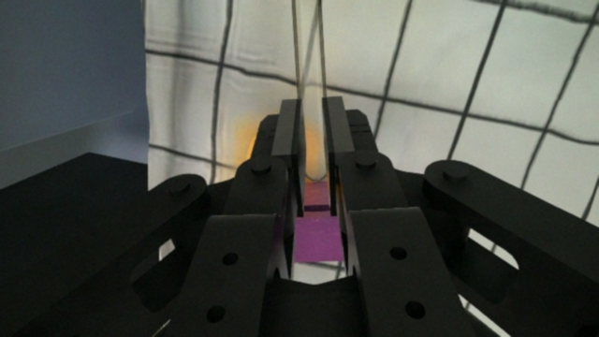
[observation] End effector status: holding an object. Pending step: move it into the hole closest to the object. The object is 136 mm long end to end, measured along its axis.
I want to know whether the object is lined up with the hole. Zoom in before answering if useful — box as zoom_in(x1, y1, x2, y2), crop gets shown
zoom_in(230, 70, 400, 240)
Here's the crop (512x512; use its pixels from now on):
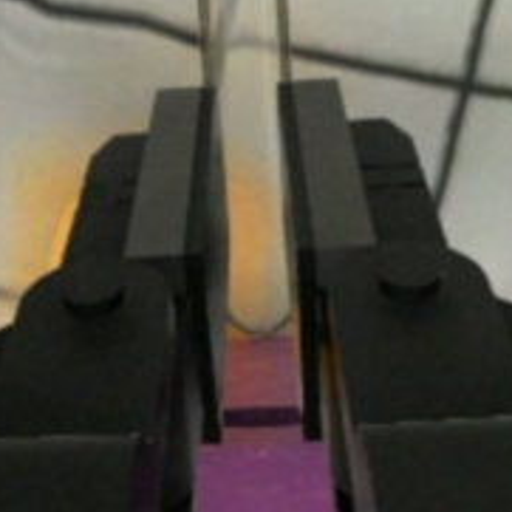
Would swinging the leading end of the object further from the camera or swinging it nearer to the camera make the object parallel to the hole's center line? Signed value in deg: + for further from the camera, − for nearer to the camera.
-5
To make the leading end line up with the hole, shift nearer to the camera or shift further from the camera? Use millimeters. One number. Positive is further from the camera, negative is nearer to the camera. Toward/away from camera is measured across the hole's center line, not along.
5
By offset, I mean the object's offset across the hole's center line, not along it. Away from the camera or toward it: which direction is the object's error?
Toward the camera.
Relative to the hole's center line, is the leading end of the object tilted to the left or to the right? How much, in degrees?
0°
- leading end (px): [261, 334]
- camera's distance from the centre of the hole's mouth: 14.1 cm
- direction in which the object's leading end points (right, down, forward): [0.07, 0.92, 0.40]
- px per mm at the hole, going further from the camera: 3.1
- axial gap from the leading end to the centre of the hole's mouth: 14 mm
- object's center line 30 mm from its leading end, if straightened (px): [249, 100]
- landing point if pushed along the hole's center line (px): [266, 434]
